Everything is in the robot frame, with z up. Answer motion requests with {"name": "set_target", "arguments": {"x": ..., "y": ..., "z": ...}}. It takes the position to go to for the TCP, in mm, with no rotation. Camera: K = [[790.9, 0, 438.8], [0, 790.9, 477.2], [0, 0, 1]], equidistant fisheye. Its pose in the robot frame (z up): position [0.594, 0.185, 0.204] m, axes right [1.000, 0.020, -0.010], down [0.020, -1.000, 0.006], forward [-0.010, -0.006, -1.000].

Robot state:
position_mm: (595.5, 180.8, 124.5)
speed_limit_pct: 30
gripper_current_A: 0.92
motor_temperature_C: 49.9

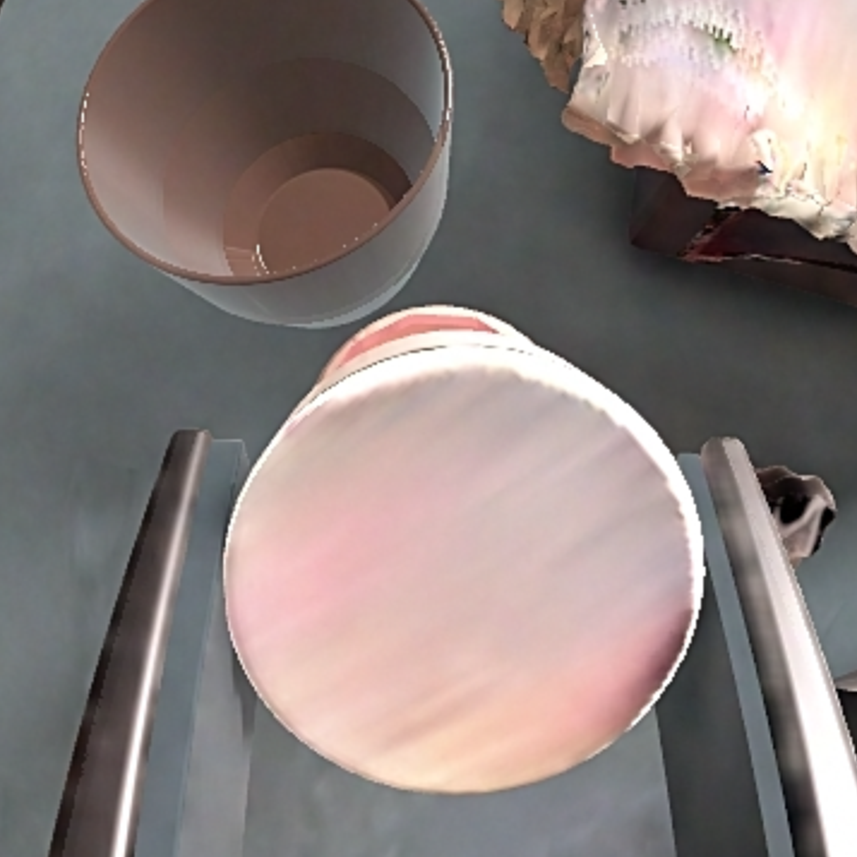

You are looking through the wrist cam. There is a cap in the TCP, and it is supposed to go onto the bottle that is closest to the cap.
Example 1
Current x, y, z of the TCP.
(595.5, 180.8, 124.5)
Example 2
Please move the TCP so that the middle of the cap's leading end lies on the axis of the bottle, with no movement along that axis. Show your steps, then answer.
Now at (595.5, 180.8, 124.5)
Move by (-2.5, 11.1, 0.0)
x: 595.5 - 2.5 = 593.0
y: 180.8 + 11.1 = 191.9
z: 124.5 + 0.0 = 124.5
=> {"name": "set_target", "arguments": {"x": 593.0, "y": 191.9, "z": 124.5}}
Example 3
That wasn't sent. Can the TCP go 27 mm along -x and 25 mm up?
{"name": "set_target", "arguments": {"x": 568.5, "y": 180.8, "z": 149.5}}
